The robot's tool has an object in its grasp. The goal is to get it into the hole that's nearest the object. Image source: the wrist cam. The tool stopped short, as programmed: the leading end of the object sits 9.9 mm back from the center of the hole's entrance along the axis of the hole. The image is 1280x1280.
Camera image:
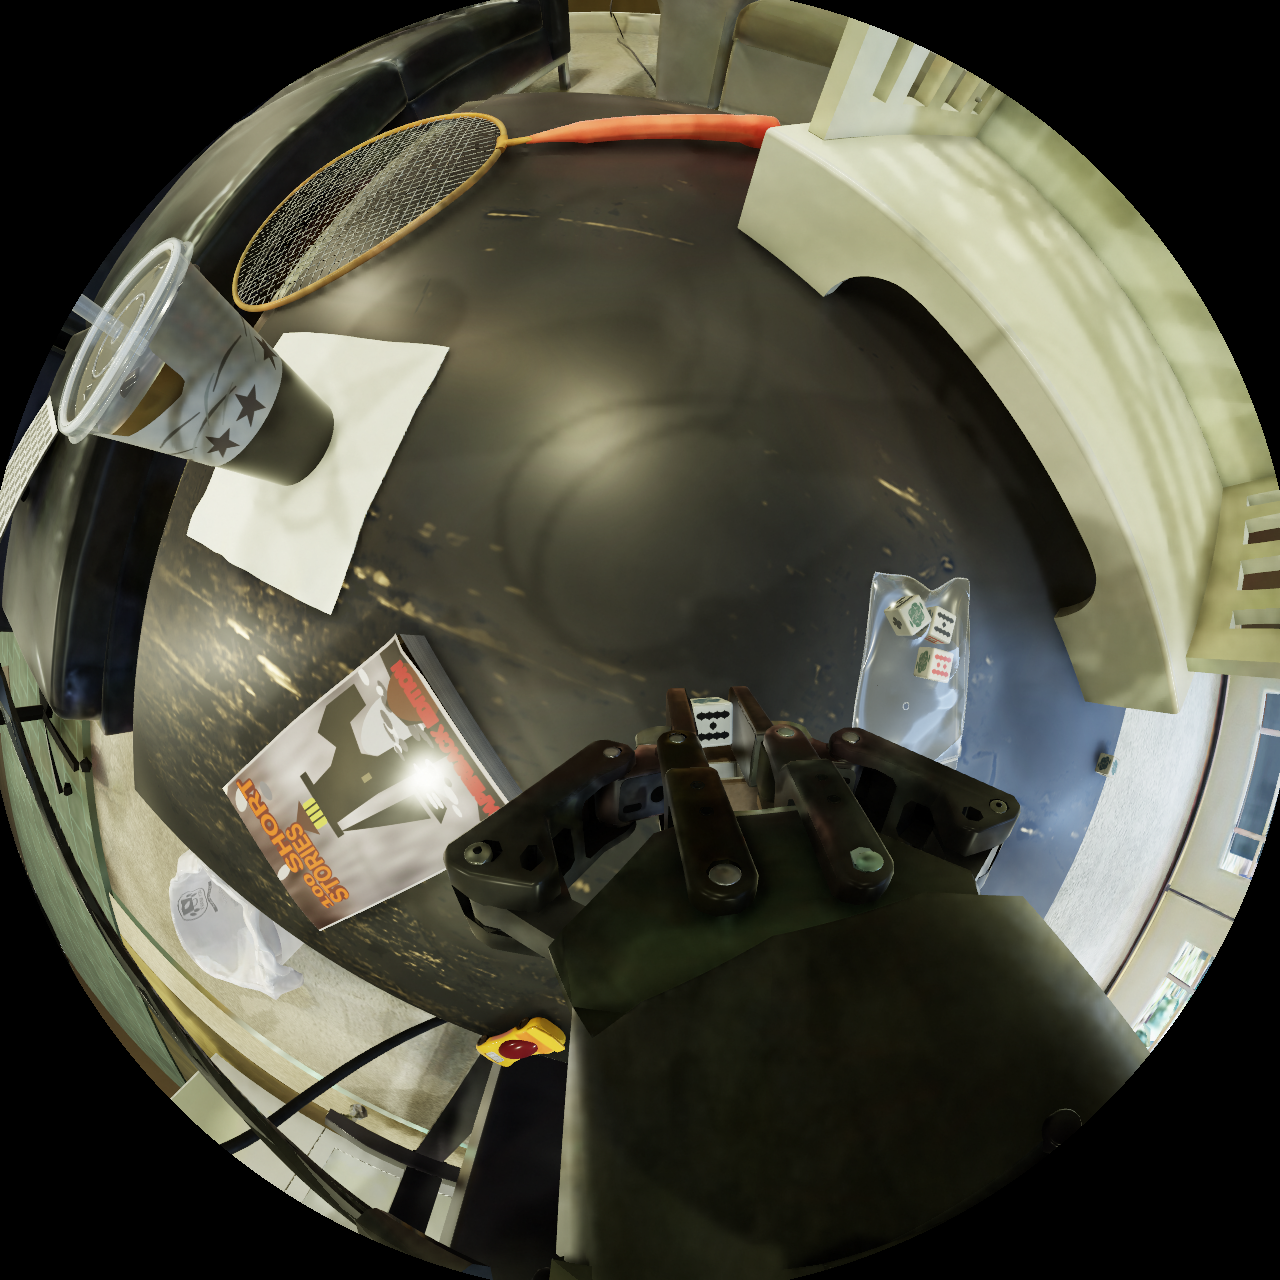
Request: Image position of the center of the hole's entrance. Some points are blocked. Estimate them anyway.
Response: (718, 770)
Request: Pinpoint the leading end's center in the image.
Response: (706, 742)
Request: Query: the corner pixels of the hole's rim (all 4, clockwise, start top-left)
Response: (691, 764), (736, 762), (747, 776), (697, 779)
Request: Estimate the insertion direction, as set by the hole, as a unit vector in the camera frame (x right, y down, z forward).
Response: [0.02, 1.00, 0.01]
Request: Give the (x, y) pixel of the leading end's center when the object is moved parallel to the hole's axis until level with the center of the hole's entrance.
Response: (706, 767)
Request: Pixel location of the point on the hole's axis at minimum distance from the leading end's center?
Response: (718, 744)
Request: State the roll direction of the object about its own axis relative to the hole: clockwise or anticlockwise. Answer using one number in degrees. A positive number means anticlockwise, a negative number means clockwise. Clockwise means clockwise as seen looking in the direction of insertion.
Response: +9
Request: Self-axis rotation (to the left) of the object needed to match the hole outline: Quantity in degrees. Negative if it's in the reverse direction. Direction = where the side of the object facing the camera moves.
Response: +9
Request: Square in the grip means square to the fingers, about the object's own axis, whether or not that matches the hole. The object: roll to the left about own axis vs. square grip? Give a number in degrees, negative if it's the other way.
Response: -8
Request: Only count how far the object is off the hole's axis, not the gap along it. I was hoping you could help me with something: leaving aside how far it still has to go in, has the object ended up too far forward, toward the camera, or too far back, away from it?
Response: back
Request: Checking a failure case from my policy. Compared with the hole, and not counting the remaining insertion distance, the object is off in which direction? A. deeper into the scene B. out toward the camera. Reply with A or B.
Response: A
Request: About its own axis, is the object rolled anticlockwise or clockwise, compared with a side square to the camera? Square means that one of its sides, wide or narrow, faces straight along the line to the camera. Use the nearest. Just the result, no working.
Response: anticlockwise
